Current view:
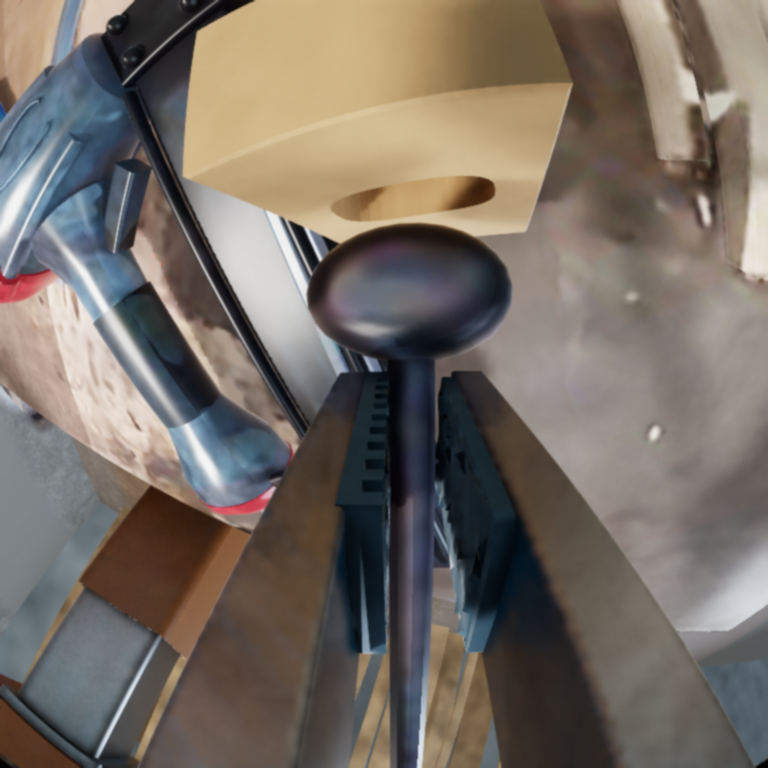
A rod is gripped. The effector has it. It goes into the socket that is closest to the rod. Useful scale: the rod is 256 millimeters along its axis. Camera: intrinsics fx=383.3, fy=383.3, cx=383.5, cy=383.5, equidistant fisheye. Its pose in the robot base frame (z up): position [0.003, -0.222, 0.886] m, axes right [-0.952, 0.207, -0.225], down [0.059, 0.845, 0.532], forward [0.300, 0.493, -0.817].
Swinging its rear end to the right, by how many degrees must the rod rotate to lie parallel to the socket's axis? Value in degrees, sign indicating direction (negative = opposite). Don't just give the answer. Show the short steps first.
Leading end at [406, 233]
50 mm back along its center line: [409, 488]
If it were straight, that would be at [429, 475]
The difference has a component of 19.0 px to the left
At about 4.96 px/mm, that's 19.0 / 4.96 = 3.8 mm
Its rear end leans asin(3.8 / 50) = 4° that way, so its leading end points to the right
Answer: 4

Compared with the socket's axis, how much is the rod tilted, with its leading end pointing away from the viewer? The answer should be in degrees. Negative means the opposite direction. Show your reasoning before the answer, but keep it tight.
Leading end at [406, 233]
50 mm back along its center line: [409, 488]
If it were straight, that would be at [429, 475]
The difference has a component of 14.7 px toward the viewer
At about 1.89 px/mm, that's 14.7 / 1.89 = 7.8 mm
Its rear end leans asin(7.8 / 50) = 9° that way, so its leading end points away from the viewer
Answer: 9

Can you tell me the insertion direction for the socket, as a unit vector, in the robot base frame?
[0.00, -0.92, -0.39]

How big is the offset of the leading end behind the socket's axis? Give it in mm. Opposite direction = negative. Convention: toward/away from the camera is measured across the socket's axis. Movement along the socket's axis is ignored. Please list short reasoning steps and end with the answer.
Leading end at [406, 233], socket at [413, 200]
Gap along the axis ≈ 12.5 mm
Pushed straight in, it lands at [399, 177]
Its miss has a component of 24.5 px toward the viewer
Scale that way ≈ 1.53 px/mm
Offset = 24.5 / 1.53 = 16.0 mm
Answer: -16.0

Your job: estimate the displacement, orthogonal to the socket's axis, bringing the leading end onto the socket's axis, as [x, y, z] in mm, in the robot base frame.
[0.8, 6.4, -14.9]

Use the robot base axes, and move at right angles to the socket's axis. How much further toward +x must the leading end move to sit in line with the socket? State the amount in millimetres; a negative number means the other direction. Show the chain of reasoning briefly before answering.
Move to the right ≈ 2.3 mm, along [-0.98, 0.08, -0.18]
Move away from the viewer ≈ 16.0 mm, along [0.19, 0.39, -0.90]
x: 2.3 × -0.98 + 16.0 × 0.19 = 0.8 mm
Answer: 0.8
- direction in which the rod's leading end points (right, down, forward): [-0.01, -1.00, 0.02]
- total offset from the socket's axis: 16.2 mm
